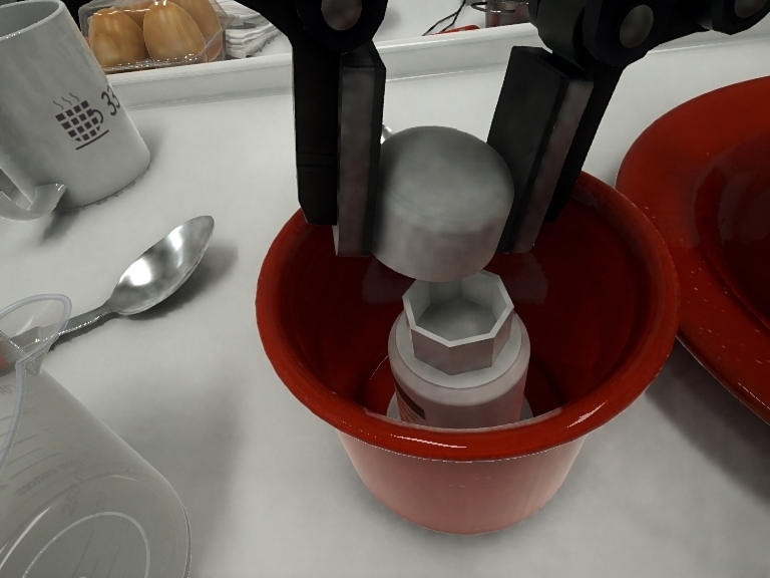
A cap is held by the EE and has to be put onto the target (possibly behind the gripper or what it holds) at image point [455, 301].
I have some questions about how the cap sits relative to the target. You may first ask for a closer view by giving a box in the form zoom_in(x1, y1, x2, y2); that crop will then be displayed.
zoom_in(260, 90, 600, 430)
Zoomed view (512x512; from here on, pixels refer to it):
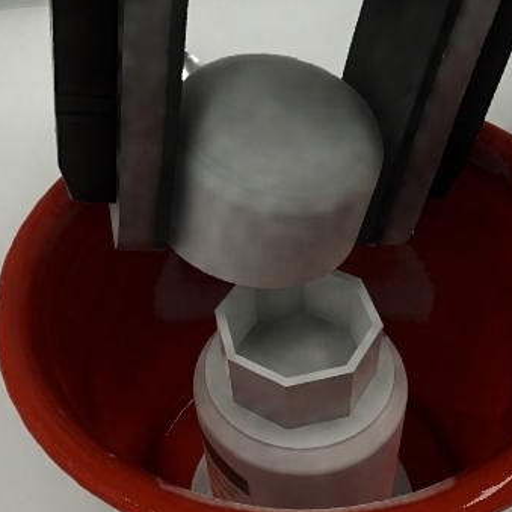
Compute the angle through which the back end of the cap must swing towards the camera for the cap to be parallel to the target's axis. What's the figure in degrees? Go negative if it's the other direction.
-6
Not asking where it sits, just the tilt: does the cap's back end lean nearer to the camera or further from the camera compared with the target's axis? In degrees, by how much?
nearer, 6°
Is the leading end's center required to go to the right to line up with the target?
yes
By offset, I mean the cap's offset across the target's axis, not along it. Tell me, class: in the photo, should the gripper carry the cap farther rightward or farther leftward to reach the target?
It should carry it farther rightward.
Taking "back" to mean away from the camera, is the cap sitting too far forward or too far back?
too far back
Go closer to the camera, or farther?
Closer.
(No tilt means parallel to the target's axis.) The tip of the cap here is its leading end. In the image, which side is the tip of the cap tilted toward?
Left
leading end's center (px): (253, 200)
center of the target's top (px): (294, 317)
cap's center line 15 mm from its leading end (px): (278, 121)
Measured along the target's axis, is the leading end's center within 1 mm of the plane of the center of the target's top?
no
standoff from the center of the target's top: 17 mm
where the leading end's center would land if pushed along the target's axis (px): (259, 280)
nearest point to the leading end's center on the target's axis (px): (293, 237)
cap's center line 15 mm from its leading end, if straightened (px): (247, 113)
